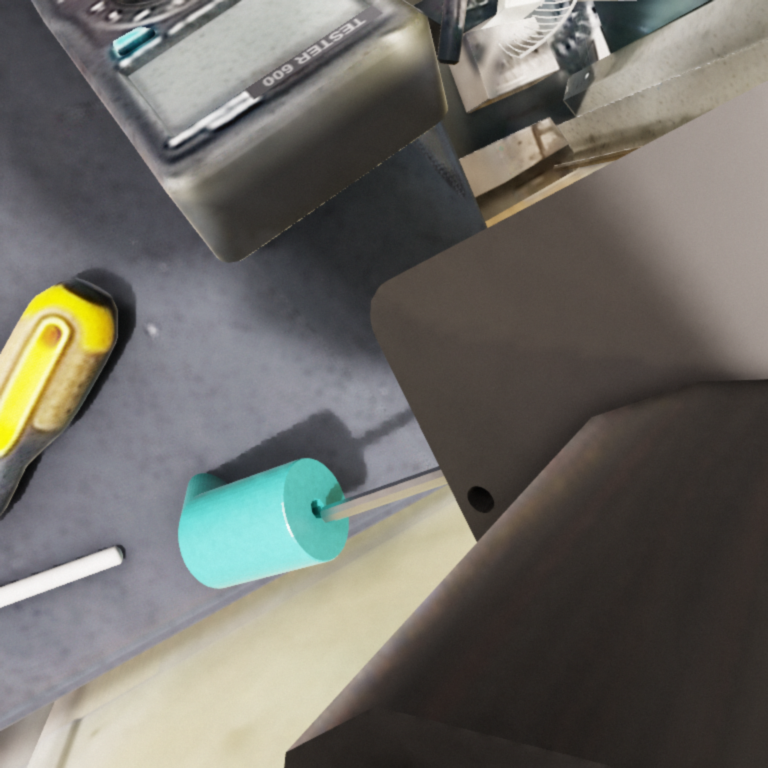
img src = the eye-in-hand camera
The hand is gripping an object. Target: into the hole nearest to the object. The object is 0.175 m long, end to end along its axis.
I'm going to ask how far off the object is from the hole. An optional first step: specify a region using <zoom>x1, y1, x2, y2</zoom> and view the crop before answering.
<zoom>280, 440, 420, 580</zoom>
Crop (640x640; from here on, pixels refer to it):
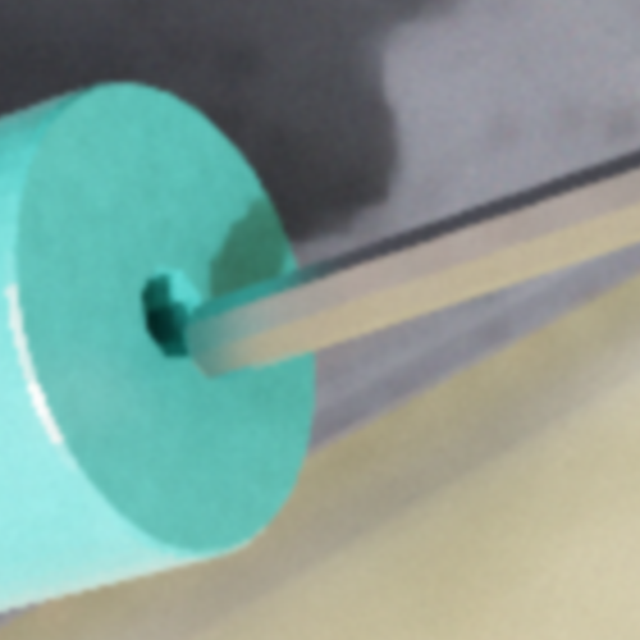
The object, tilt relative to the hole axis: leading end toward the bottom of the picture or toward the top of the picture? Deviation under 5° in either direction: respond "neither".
neither
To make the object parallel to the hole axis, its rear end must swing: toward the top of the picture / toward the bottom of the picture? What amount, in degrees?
down, 2°
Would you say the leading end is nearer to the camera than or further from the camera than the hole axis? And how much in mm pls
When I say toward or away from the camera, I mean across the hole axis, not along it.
nearer, 1.6 mm
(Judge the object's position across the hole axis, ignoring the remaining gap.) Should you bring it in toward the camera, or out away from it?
Out away from it
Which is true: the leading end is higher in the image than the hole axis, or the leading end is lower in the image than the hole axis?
lower
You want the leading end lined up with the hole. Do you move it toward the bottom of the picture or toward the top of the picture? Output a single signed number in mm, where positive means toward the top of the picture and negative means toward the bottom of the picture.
2.6
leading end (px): (200, 346)
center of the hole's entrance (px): (173, 312)
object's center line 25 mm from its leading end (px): (527, 232)
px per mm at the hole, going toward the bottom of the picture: 15.5
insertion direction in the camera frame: [-0.83, 0.32, 0.46]
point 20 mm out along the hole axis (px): (423, 236)
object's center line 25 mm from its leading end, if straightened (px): (524, 251)
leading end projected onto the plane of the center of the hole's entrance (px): (169, 355)
